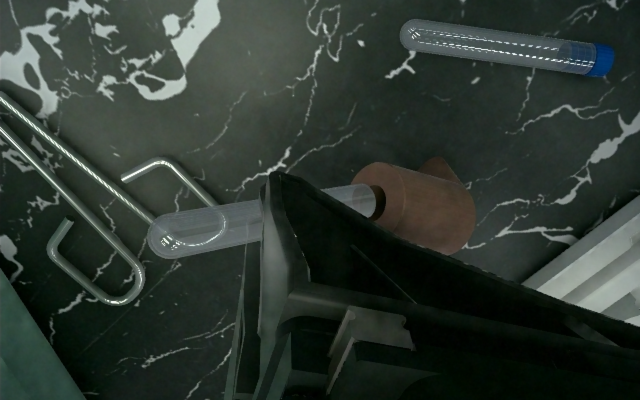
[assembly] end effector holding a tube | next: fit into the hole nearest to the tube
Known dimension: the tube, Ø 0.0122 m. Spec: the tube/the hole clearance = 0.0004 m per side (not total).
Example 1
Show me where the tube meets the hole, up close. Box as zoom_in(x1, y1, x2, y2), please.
zoom_in(310, 160, 410, 260)
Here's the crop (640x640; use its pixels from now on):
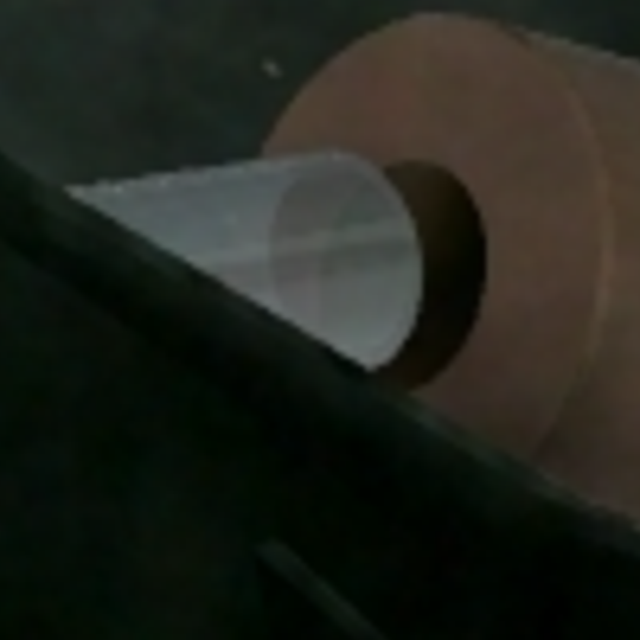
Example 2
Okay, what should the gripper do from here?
Tilt the tube's rear end 16 degrees up in the image and 5 degrees away from the camera, pivoting on its leading end. Then slide it straight in.
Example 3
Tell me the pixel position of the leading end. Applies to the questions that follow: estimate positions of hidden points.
[338, 261]
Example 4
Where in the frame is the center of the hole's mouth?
[400, 277]
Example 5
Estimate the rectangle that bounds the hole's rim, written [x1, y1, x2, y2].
[318, 160, 487, 395]
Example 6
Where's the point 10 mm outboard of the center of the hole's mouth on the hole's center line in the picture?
[265, 249]
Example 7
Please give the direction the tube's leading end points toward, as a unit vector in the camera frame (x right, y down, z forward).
[0.75, -0.13, 0.65]
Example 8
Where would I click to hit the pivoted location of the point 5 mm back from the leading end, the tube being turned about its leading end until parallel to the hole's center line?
[270, 247]
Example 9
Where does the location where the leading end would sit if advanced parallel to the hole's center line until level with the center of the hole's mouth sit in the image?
[395, 273]
